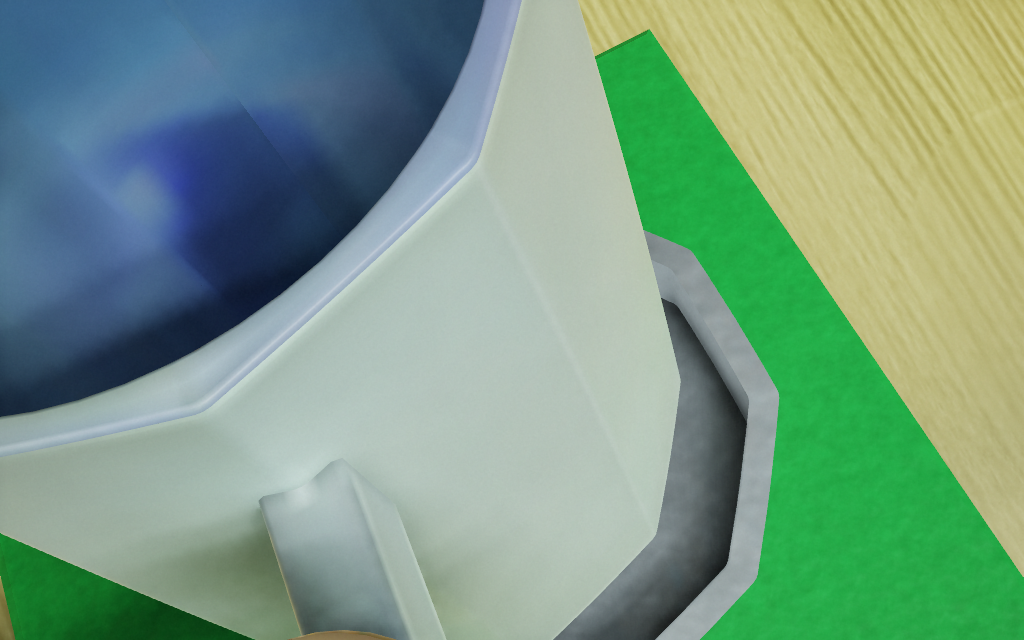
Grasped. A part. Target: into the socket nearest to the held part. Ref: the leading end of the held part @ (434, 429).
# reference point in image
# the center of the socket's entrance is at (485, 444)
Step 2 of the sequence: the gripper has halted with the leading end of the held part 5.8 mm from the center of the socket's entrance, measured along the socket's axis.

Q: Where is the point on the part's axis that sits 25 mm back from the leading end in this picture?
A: (382, 369)
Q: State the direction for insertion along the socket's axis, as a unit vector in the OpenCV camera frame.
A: [0.19, 0.41, 0.89]
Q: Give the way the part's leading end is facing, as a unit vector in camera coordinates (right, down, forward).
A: [0.24, 0.43, 0.87]
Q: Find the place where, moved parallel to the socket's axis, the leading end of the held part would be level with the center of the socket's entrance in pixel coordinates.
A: (442, 440)
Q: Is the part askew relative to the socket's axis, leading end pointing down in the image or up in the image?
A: down
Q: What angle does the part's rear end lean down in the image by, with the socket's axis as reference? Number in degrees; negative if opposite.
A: -2
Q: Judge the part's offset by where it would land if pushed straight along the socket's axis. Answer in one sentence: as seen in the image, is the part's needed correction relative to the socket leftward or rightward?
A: Its needed correction is rightward.
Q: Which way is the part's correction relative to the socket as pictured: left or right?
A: Right
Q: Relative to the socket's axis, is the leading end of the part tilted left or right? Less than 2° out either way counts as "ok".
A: right
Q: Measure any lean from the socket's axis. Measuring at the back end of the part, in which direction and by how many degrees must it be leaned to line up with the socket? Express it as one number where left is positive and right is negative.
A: -3°
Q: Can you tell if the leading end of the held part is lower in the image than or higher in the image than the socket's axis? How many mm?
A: 1.2 mm higher
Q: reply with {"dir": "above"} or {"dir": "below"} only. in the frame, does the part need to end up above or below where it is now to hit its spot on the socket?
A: {"dir": "below"}
